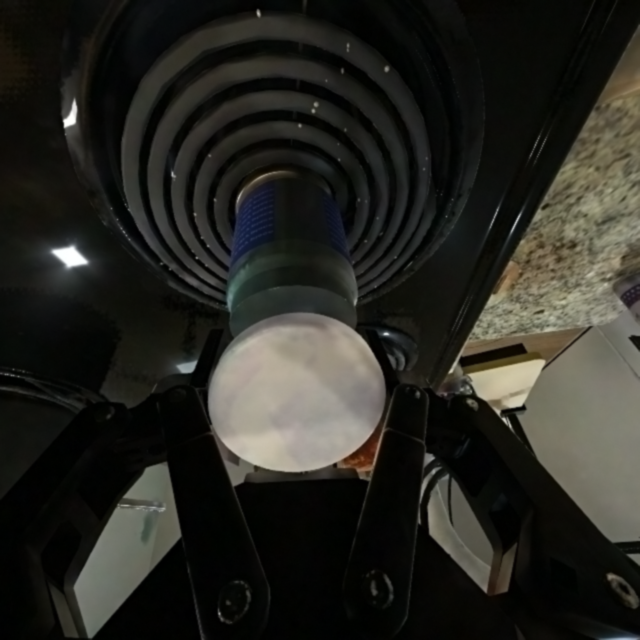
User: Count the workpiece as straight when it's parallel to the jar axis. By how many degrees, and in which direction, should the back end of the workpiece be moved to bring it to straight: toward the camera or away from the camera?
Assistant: 33°, away from the camera
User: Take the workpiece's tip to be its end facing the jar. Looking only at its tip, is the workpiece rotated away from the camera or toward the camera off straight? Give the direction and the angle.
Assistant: Away from the camera, 33°
